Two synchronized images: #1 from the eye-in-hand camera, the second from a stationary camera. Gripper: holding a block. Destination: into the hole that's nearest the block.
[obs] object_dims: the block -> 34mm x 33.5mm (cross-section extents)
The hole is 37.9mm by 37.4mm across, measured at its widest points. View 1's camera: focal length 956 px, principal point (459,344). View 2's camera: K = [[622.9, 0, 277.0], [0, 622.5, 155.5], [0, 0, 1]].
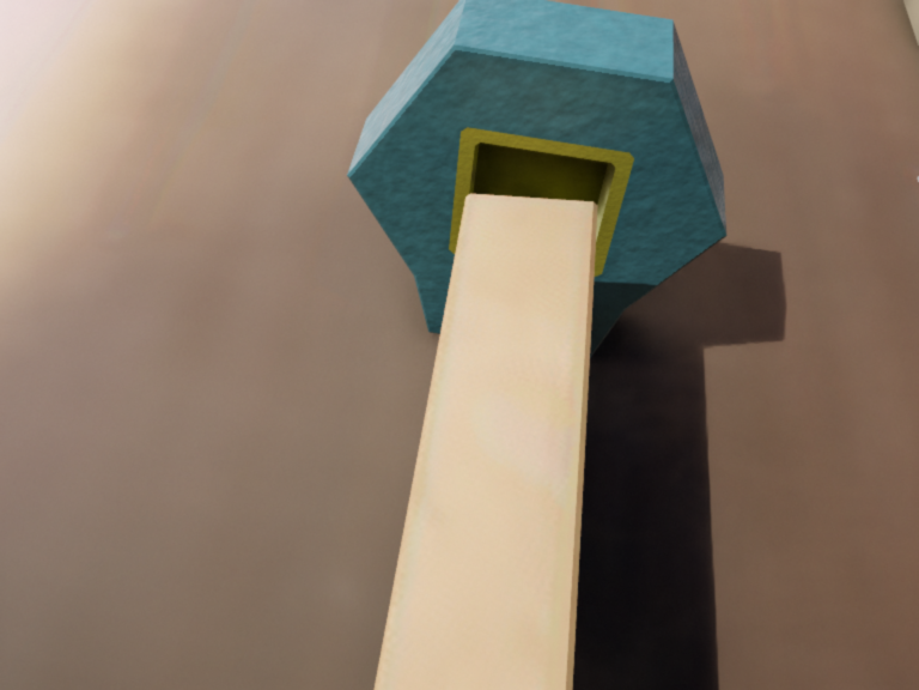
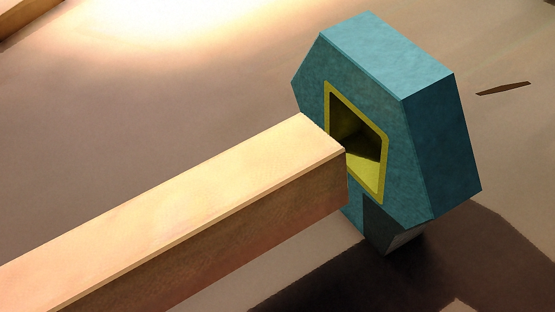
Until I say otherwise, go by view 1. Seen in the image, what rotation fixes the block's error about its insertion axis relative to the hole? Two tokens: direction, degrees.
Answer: clockwise 6
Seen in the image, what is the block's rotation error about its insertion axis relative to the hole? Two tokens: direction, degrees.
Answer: anticlockwise 6
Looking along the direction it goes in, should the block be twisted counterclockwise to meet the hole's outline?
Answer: No.
